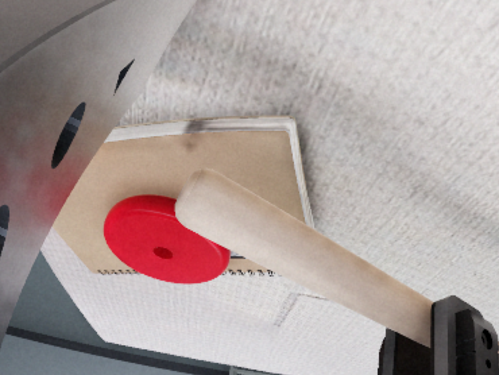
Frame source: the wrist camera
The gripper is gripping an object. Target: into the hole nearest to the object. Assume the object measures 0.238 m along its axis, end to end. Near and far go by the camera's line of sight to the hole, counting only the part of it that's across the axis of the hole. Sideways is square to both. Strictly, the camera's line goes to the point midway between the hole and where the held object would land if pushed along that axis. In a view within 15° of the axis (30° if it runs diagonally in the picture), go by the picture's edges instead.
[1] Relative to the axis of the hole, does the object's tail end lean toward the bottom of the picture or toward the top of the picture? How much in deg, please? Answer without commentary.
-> 2.1° down
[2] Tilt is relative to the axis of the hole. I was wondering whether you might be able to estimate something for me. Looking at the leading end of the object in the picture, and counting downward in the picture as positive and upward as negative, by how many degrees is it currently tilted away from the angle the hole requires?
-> -2.1°
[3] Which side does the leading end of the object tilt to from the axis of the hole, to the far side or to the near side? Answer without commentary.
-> Far side
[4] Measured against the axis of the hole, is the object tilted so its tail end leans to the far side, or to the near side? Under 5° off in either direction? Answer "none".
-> none
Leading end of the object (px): [182, 189]
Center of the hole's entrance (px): [68, 135]
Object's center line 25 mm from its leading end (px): [268, 234]
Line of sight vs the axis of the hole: 77.1°
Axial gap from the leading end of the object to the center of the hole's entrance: 32.4 mm
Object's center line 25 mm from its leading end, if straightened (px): [269, 230]
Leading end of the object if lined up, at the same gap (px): [182, 188]
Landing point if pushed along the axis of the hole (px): [66, 135]
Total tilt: 2.9°
